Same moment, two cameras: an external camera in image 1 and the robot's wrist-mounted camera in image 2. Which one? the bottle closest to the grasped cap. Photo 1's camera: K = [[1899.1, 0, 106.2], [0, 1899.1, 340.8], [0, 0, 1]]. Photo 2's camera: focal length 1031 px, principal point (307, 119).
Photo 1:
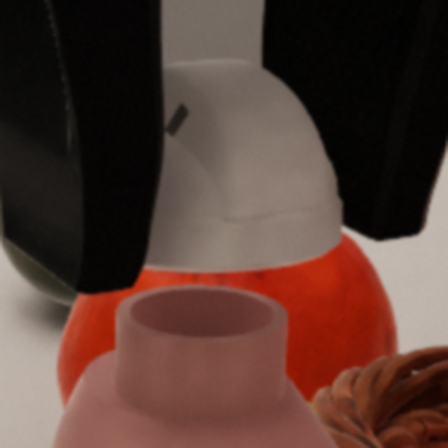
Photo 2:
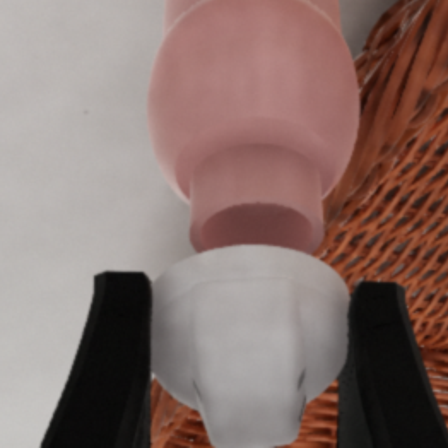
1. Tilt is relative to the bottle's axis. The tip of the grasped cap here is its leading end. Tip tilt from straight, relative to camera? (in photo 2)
5° away from the camera.

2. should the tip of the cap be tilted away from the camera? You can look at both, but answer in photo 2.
no

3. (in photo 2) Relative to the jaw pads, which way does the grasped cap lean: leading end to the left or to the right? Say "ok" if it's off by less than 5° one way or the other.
ok

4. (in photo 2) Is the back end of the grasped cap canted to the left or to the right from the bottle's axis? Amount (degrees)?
1° right

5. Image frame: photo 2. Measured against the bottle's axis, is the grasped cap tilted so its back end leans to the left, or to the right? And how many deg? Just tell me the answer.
1° right

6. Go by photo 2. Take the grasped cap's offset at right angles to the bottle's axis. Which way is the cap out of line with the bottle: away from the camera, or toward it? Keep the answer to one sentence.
It is out of line away from the camera.

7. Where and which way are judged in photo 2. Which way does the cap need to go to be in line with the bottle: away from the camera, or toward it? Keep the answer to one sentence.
It needs to go toward the camera.

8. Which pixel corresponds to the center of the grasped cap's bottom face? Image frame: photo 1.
(208, 244)

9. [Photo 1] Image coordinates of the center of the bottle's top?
(201, 312)

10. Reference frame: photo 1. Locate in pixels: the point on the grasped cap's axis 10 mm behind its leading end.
(208, 152)

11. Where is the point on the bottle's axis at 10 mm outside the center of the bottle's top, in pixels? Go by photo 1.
(204, 225)

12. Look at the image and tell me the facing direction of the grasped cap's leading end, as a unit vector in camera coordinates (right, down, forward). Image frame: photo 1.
[0.02, 0.96, 0.26]

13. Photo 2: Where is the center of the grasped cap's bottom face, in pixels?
(247, 304)

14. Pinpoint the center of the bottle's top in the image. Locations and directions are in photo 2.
(256, 235)

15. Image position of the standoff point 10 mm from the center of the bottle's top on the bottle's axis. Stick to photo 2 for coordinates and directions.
(258, 298)

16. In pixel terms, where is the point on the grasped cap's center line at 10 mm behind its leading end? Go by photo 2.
(249, 368)

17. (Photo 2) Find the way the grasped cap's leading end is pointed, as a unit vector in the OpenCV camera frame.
[-0.07, -0.70, 0.71]

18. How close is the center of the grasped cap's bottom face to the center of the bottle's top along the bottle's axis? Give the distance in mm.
9.0 mm

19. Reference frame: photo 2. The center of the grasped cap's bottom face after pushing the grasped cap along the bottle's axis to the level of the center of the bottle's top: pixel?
(246, 248)

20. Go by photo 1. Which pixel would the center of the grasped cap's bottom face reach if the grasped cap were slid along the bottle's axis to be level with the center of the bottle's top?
(206, 323)

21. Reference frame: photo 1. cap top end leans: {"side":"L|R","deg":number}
{"side":"L","deg":2}

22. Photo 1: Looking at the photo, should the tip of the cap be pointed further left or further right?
It should be pointed further left.
